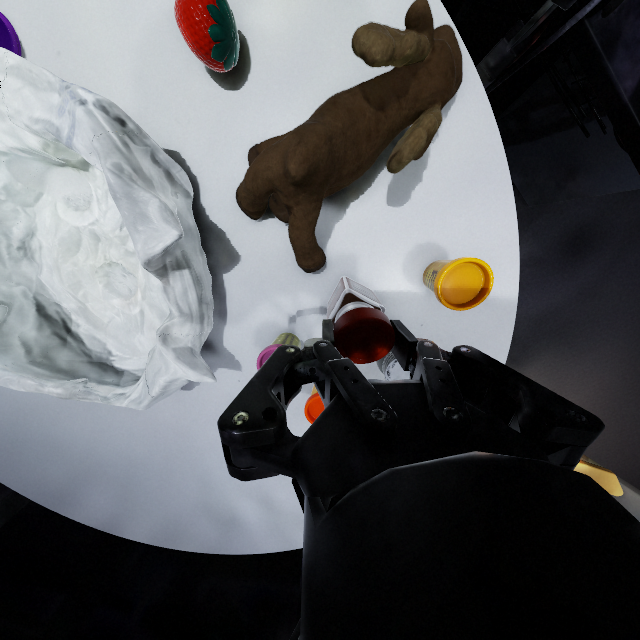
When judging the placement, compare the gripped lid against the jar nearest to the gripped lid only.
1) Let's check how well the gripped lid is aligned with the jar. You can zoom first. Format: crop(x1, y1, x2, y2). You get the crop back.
crop(310, 280, 410, 380)
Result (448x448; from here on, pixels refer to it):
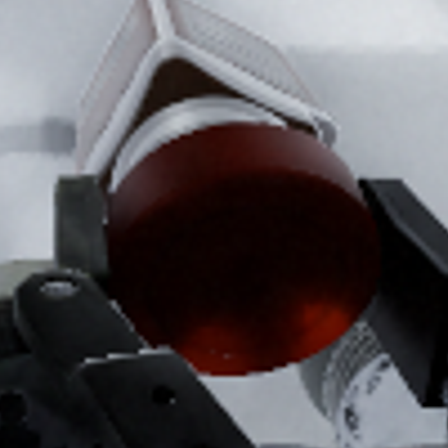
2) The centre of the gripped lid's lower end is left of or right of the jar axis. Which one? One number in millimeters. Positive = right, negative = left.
1.5
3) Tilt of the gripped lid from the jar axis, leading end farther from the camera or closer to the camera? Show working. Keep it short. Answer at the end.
Leading end at (229, 230)
10 mm back along its center line: (240, 269)
If it were straight, that would be at (237, 254)
The difference has a component of 15.7 px farther from the camera
At about 5.63 px/mm, that's 15.7 / 5.63 = 2.8 mm
Its rear end leans asin(2.8 / 10) = 16° that way, so its leading end points closer to the camera
Final answer: Closer
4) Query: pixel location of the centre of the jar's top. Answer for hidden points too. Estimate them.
(218, 223)
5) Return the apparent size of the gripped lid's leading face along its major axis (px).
265 px
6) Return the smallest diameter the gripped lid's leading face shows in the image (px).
199 px
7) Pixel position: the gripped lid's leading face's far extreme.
(256, 319)
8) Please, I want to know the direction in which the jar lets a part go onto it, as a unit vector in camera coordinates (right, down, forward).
[0.06, -0.34, 0.94]
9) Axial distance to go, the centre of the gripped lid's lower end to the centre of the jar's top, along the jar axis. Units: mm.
7.7 mm
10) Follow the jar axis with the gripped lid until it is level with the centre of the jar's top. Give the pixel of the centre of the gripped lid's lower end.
(224, 213)
